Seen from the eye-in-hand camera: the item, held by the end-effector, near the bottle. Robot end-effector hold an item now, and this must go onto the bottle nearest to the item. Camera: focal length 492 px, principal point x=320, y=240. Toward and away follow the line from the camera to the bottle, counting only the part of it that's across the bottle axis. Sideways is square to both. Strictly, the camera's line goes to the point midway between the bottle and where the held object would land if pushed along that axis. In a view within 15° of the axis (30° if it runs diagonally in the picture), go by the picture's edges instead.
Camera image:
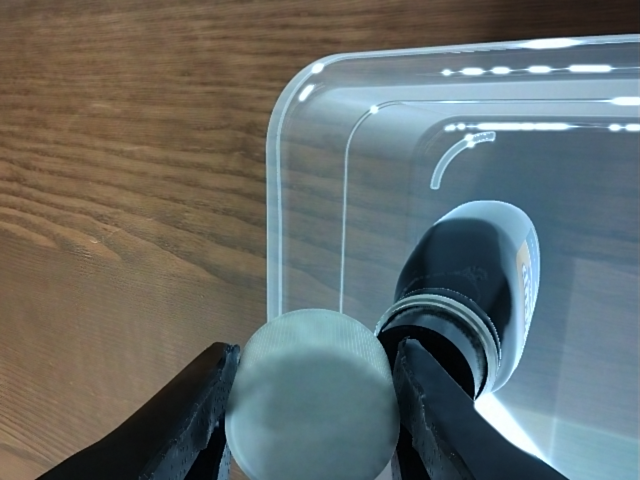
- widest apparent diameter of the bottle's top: 122 px
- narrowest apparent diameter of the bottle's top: 97 px
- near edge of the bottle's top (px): x=450, y=342
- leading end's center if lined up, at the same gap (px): x=385, y=425
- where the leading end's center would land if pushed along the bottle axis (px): x=352, y=344
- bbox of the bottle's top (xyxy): [362, 326, 474, 433]
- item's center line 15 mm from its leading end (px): x=312, y=427
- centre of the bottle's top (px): x=415, y=380
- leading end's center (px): x=313, y=380
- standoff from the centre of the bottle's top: 18 mm
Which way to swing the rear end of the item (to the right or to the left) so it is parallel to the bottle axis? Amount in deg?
left, 23°
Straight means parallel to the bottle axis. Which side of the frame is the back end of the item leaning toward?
Right
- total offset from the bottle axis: 16 mm
